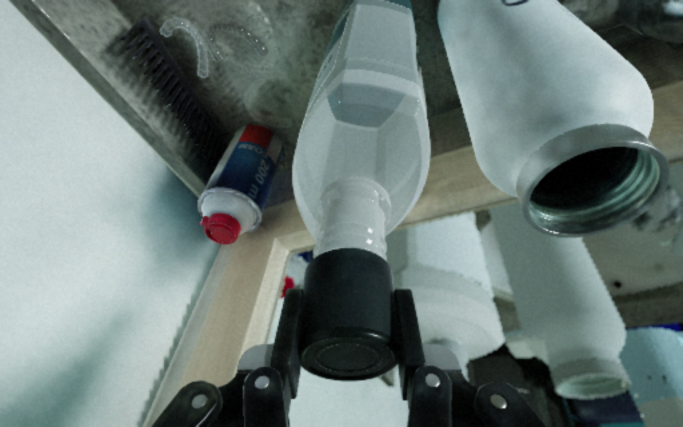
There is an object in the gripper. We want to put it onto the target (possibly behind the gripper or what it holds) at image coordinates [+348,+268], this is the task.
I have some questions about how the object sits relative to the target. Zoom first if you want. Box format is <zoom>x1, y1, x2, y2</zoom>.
<zoom>240, 180, 430, 370</zoom>
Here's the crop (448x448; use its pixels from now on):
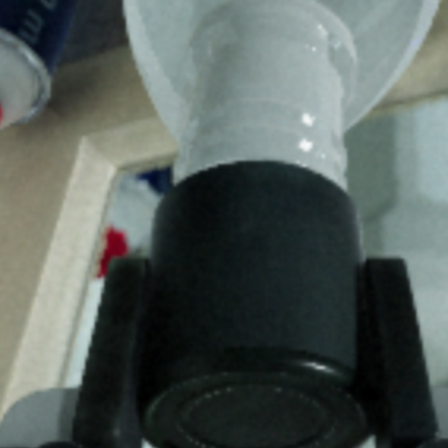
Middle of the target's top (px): [256, 208]
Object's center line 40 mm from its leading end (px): [255, 422]
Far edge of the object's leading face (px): [250, 286]
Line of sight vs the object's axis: 52°
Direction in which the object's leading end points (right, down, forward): [0.02, -0.67, 0.74]
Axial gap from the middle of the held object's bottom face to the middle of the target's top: 5 mm
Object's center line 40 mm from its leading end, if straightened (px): [236, 426]
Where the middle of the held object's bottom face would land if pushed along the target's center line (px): [258, 206]
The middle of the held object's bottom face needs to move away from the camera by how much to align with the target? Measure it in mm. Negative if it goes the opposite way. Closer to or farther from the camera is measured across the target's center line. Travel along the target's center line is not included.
1
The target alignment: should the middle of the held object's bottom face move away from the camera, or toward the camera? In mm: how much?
Away, 1 mm
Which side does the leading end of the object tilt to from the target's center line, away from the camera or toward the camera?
Away
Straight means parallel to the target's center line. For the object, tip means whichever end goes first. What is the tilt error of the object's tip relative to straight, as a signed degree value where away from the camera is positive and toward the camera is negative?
+3°
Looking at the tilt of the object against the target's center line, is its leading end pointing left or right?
Left
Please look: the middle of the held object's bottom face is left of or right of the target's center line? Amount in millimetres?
0 mm
